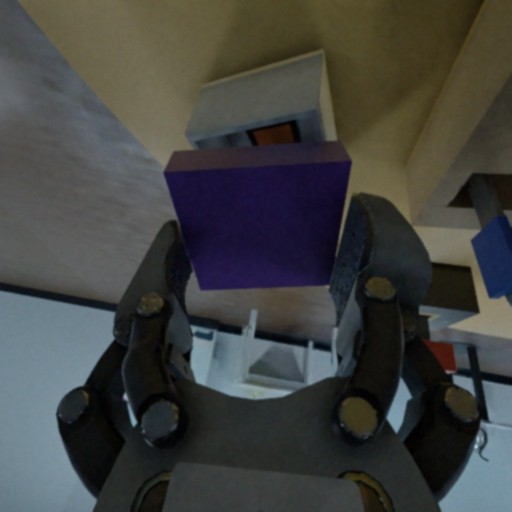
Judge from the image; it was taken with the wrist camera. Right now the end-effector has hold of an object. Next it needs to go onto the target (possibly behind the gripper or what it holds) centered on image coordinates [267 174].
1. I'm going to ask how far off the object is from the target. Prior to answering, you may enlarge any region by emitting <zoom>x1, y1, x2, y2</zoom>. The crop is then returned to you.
<zoom>120, 30, 420, 330</zoom>
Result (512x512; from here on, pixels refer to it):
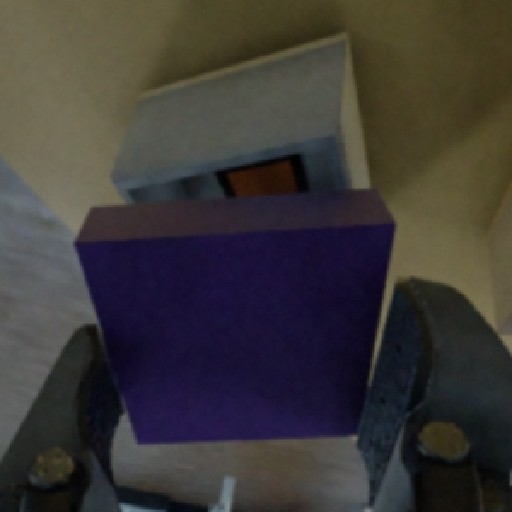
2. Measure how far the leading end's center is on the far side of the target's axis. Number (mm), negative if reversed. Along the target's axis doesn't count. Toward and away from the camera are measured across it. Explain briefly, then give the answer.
Leading end at (240, 314), target at (251, 246)
Gap along the axis ≈ 18.0 mm
Pushed straight on, it lands at (249, 264)
Its miss has a component of 18.3 px away from the camera
Scale that way ≈ 2.41 px/mm
Offset = 18.3 / 2.41 = 7.6 mm
Answer: +7.6
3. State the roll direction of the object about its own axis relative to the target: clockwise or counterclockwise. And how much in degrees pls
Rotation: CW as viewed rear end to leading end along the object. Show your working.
Across its leading end, its midline runs from (121, 321) to (362, 308)
Matched to the target, that would run from (132, 344) to (361, 281)
So it's rolled about 15° clockwise
Answer: 15° clockwise
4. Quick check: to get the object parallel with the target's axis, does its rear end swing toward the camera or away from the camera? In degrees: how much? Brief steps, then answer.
If it were straight, the object would be seen about 55° from end-on
It's seen about 36° from end-on
Its rear end leans 55 - 36 = 19° toward the camera, so its leading end points away from the camera
Answer: 19° away
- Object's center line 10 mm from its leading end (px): (240, 337)
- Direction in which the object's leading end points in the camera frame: [0.01, -0.69, 0.72]
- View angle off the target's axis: 48°
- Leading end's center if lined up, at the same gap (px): (243, 298)
